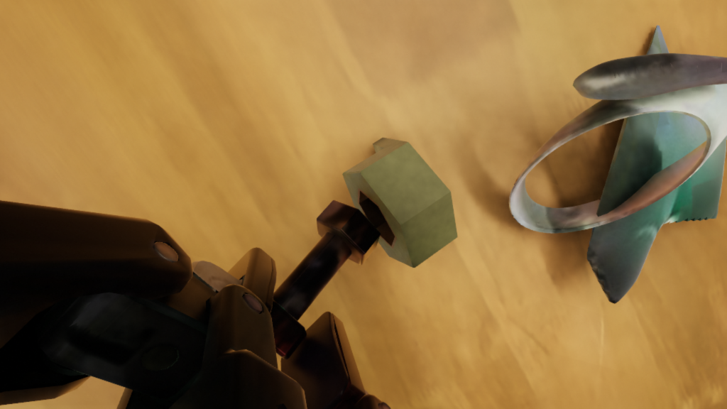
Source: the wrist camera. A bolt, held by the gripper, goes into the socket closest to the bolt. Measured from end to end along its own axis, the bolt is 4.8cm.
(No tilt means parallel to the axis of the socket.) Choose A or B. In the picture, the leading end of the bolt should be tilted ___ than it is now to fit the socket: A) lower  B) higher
A
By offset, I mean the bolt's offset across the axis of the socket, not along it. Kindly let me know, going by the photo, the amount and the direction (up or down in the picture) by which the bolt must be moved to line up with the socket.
Down, 3 mm
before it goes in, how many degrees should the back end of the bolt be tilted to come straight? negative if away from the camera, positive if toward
-10°
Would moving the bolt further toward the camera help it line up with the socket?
No
